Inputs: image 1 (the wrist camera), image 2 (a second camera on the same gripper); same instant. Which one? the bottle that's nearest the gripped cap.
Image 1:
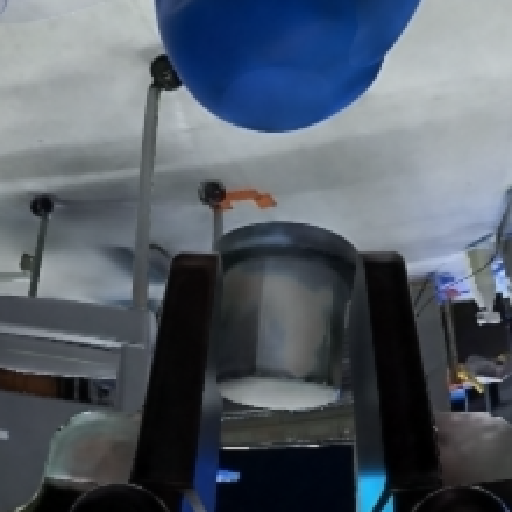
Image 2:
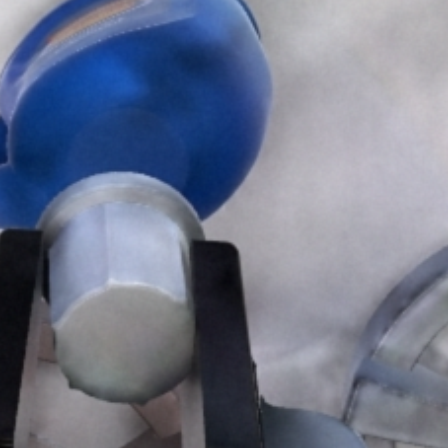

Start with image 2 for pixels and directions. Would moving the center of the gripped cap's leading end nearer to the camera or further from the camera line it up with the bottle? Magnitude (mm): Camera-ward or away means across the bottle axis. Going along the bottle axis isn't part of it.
nearer, 1.6 mm

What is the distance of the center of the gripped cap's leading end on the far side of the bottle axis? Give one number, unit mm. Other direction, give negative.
+1.6

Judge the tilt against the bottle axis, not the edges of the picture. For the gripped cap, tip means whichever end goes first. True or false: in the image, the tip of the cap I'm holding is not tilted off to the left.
False

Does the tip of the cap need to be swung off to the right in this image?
Yes.

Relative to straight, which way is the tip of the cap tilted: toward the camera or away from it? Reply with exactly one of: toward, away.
toward

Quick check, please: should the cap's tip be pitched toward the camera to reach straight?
No
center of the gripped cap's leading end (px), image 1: (285, 262)
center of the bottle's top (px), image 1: (278, 102)
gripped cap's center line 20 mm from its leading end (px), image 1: (277, 371)
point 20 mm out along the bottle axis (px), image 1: (282, 187)
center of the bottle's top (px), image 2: (125, 166)
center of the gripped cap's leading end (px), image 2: (118, 246)
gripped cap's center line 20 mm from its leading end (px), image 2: (125, 328)
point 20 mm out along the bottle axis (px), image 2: (122, 202)
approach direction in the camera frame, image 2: [0.07, -0.19, 0.98]
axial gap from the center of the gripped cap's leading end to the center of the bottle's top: 35.5 mm
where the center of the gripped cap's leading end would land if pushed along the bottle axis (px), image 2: (124, 174)
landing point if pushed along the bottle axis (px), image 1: (279, 97)
